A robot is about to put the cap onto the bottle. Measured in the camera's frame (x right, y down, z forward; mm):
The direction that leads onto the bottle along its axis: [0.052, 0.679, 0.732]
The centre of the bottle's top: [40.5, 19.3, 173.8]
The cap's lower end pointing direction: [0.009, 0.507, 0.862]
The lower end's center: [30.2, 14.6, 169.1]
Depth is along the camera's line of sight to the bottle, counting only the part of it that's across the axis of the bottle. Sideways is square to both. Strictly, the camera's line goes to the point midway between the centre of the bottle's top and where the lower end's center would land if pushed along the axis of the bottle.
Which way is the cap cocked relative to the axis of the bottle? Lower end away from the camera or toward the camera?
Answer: Away
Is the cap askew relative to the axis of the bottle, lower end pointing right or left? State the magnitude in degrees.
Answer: Left, 6°
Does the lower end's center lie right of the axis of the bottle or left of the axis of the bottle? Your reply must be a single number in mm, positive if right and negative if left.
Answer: -9.7
